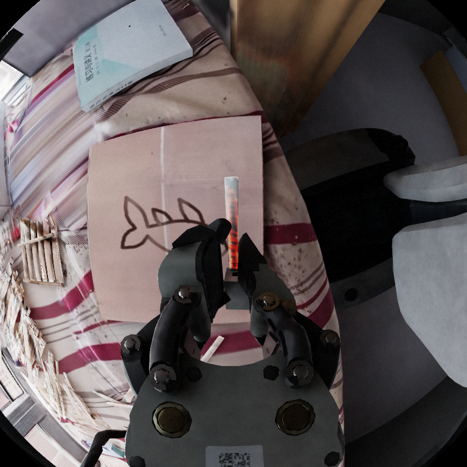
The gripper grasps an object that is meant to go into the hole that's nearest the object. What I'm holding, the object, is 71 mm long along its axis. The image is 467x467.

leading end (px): x=233, y=270
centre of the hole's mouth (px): x=238, y=274
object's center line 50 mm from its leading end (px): x=231, y=213
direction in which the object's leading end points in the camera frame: [0.02, 0.74, 0.68]
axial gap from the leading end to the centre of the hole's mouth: 1.5 mm
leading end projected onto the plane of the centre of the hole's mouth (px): x=233, y=272
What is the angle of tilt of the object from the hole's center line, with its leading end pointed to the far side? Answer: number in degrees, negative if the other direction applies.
20
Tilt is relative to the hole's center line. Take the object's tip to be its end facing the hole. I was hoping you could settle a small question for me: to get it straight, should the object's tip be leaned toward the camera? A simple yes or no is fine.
Yes
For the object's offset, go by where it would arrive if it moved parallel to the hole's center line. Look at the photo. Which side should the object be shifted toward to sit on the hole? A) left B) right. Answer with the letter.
B
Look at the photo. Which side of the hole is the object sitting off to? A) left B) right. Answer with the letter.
A
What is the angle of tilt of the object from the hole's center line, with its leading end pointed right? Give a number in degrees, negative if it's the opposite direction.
-1
